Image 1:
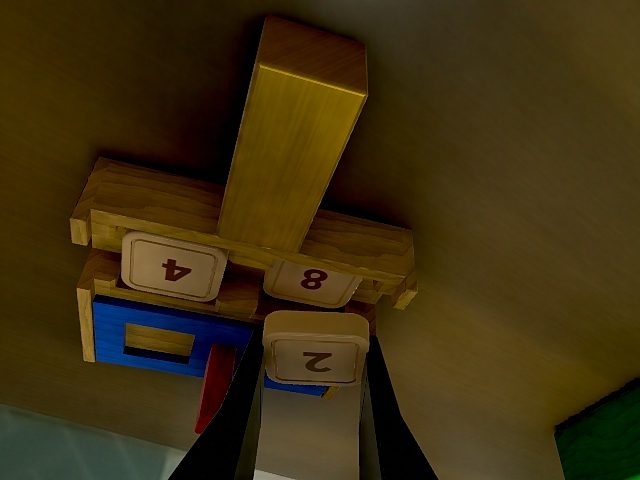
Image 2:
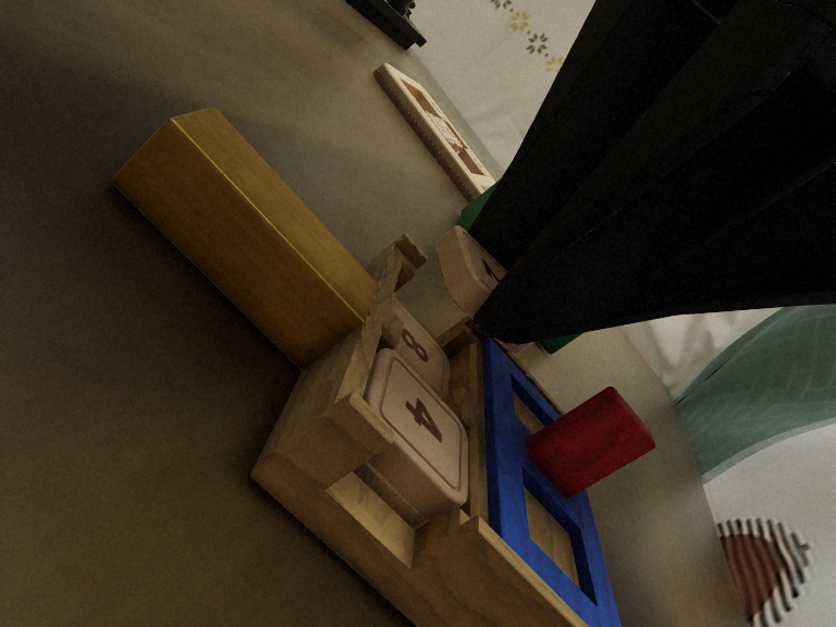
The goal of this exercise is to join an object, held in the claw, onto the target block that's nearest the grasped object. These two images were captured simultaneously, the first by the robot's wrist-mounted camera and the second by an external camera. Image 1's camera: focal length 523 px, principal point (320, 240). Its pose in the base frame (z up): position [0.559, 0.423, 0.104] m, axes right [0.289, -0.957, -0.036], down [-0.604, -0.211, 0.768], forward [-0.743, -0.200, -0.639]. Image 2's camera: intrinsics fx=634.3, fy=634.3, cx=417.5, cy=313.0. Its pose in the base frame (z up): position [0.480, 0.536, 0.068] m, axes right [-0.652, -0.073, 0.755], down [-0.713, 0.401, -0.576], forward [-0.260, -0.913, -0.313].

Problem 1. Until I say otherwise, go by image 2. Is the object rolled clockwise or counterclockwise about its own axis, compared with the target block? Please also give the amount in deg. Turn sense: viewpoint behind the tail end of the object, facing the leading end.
16 degrees counterclockwise
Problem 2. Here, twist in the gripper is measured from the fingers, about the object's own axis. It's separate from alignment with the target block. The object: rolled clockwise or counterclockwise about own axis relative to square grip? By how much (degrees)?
2 degrees counterclockwise
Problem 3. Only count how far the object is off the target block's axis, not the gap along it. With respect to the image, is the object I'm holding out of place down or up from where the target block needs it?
up
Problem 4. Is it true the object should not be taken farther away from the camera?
Yes
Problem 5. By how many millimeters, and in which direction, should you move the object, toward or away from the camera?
1.5 mm toward the camera
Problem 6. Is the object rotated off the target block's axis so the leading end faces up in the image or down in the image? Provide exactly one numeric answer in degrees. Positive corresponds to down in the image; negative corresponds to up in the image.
1
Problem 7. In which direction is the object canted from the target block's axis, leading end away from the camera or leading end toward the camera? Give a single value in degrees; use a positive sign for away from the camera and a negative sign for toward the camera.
1
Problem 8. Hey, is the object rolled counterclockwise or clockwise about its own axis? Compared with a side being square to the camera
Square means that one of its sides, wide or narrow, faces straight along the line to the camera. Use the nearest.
counterclockwise
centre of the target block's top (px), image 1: (313, 280)
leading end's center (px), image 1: (316, 338)
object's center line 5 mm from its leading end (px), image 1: (315, 354)
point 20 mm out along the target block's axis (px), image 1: (310, 338)
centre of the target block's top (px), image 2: (415, 345)
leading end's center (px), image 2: (475, 297)
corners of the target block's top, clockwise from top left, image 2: (385, 286), (451, 358), (448, 412), (370, 330)
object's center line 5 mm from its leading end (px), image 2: (490, 285)
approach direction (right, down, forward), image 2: [-0.76, 0.58, 0.31]
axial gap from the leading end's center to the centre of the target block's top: 19.8 mm
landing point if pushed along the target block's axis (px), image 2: (415, 342)
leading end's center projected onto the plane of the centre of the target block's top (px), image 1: (319, 281)
